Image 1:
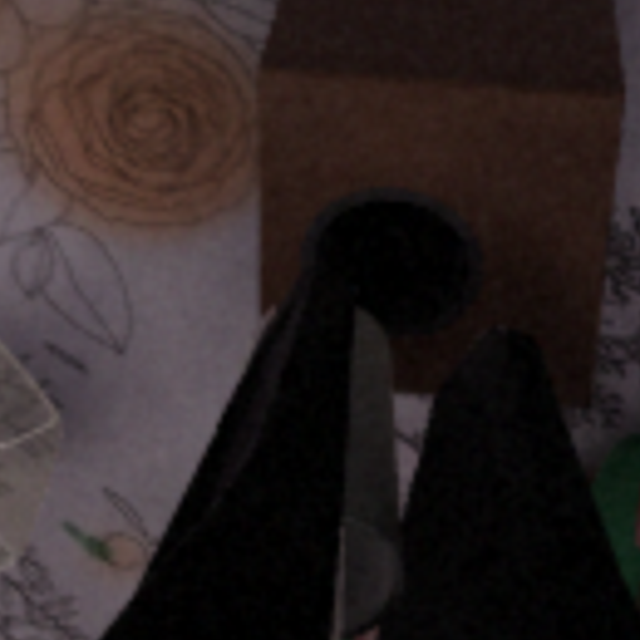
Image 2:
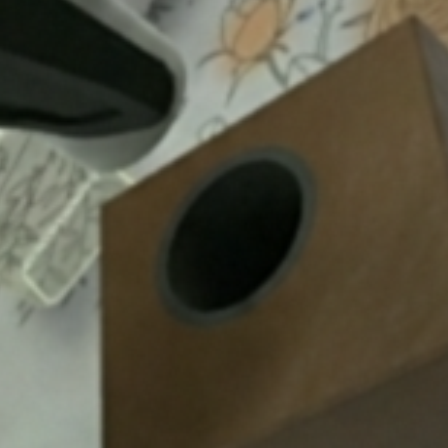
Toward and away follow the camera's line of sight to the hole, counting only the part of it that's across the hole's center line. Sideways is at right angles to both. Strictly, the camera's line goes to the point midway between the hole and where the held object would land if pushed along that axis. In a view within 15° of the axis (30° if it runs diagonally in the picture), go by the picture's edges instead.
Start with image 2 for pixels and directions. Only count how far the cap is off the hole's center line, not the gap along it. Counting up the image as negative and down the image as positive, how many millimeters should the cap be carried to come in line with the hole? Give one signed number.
+4 mm
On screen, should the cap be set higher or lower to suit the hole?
lower
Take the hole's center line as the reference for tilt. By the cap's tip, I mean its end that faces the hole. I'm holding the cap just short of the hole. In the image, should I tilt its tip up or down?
Down
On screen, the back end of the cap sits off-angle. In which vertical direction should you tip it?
Up
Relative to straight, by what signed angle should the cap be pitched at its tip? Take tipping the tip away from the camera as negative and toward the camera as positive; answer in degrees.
+6.2°
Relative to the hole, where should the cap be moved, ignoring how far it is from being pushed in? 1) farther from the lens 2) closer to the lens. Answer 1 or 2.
2
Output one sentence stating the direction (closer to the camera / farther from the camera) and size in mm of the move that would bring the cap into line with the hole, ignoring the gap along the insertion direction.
Move it 6 mm closer to the camera.
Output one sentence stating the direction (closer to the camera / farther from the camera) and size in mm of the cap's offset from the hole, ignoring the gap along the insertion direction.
The cap is 6 mm farther from the camera.
